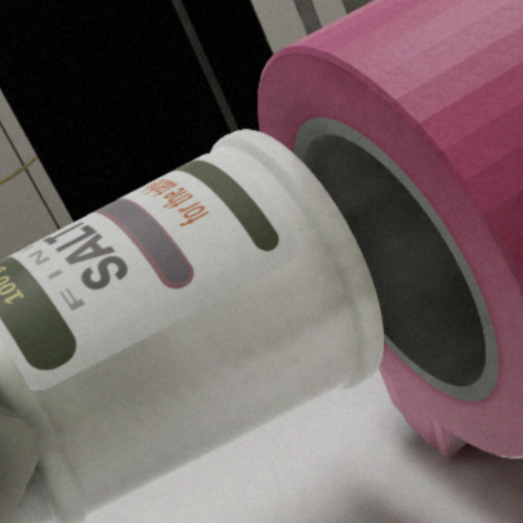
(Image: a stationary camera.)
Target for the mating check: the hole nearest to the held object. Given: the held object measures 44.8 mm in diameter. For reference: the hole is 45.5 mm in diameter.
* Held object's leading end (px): (302, 255)
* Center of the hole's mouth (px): (389, 263)
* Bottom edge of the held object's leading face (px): (371, 377)
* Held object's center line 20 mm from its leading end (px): (194, 314)
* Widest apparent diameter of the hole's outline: 292 px
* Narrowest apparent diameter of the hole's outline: 105 px
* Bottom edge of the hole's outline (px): (466, 386)
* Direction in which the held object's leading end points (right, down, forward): [0.79, -0.45, 0.42]
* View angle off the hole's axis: 69.2°
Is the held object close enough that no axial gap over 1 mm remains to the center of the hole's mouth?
No
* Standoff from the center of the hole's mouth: 8.8 mm
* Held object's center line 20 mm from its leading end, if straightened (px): (196, 321)
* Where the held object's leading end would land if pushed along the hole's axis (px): (346, 228)
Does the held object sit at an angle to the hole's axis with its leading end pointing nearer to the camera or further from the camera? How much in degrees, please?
4.2° further
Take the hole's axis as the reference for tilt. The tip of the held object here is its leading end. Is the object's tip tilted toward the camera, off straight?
No.
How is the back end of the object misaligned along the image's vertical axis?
Tilted up
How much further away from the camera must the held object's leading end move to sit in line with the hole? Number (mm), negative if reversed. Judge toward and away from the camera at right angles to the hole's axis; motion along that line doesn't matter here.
-7.7
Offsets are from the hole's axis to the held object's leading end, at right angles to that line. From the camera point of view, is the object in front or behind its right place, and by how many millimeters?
Behind, 7.7 mm
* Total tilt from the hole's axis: 5.2°
